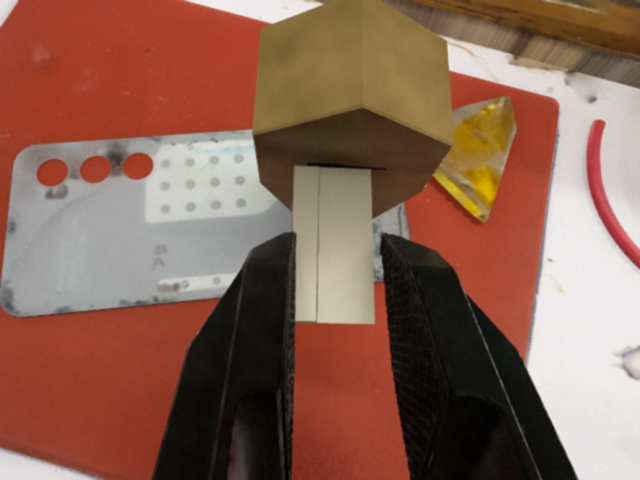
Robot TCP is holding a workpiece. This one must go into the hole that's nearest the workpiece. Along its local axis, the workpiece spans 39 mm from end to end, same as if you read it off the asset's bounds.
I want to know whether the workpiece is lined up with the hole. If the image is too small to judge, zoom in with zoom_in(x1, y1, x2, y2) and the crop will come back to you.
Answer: zoom_in(200, 50, 480, 330)
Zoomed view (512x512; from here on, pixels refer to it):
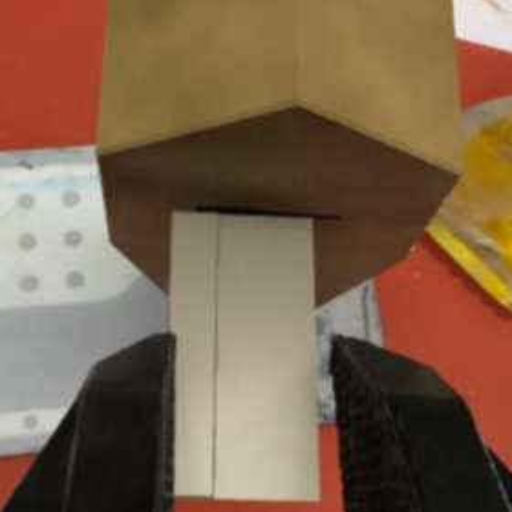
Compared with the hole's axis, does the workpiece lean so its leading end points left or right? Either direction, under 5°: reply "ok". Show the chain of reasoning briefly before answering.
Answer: Leading end at [242, 215]
30 mm back along its center line: [241, 428]
If it were straight, that would be at [238, 429]
The difference has a component of 3.1 px right
At about 7.93 px/mm, that's 3.1 / 7.93 = 0.4 mm
Its back end leans asin(0.4 / 30) = 1° that way, so its leading end points left
Final answer: ok
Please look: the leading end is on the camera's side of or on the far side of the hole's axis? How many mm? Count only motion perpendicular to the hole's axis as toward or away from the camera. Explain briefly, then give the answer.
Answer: Leading end at [242, 215], hole at [269, 214]
Gap along the axis ≈ 1.9 mm
Pushed straight in, it lands at [242, 203]
Its miss has a component of 10.9 px towards the camera
Scale that way ≈ 3.31 px/mm
Offset = 10.9 / 3.31 = 3.3 mm
Final answer: Camera's side, 3.3 mm
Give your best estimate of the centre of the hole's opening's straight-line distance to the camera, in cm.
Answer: 11.8 cm
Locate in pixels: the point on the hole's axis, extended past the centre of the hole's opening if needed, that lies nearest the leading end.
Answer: [269, 226]
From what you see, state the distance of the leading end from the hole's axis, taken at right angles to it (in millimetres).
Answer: 5.0 mm
